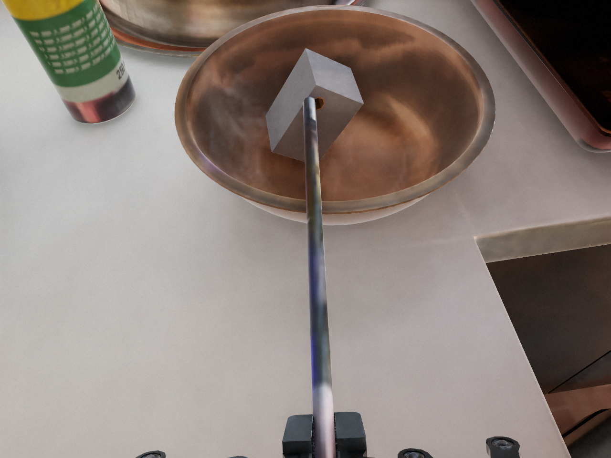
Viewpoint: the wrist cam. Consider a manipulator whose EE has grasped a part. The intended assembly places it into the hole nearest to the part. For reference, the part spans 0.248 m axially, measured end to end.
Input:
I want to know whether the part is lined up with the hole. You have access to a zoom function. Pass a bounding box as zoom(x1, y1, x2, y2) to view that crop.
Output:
zoom(270, 50, 370, 150)
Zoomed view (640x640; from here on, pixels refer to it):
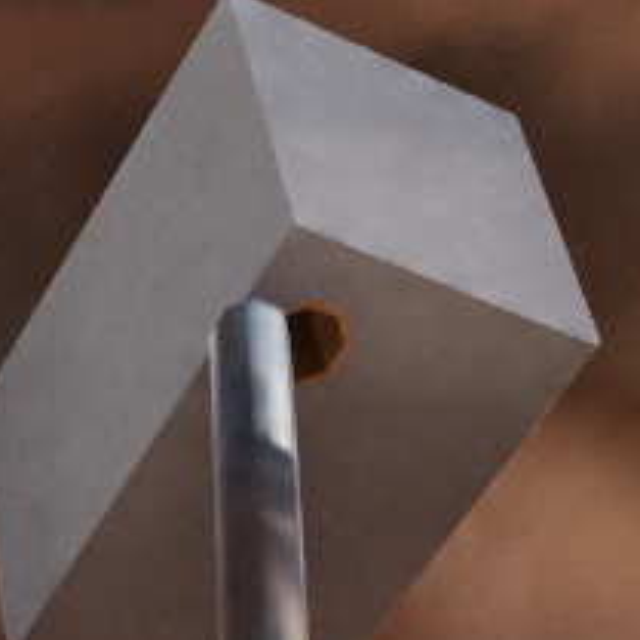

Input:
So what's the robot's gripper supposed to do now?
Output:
Swing the part's rear end 5 degrees right and 14 degrees away from the camera, pivoting on its leading end. Shift the part 4.6 mm right and 4.5 mm away from the camera. Then slide it straight in.

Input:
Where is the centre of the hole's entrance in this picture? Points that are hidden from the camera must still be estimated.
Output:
(300, 346)

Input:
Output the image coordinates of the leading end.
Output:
(249, 334)

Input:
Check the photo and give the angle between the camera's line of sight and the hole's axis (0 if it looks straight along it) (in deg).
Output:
40

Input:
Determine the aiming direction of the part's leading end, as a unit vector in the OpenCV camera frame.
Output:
[-0.01, -0.67, 0.74]

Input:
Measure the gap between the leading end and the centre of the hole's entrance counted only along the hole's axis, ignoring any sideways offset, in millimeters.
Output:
1.5

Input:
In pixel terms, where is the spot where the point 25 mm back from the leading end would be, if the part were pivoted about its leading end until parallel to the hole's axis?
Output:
(293, 501)

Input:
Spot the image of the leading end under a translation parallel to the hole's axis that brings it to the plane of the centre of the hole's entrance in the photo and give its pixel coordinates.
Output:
(247, 324)
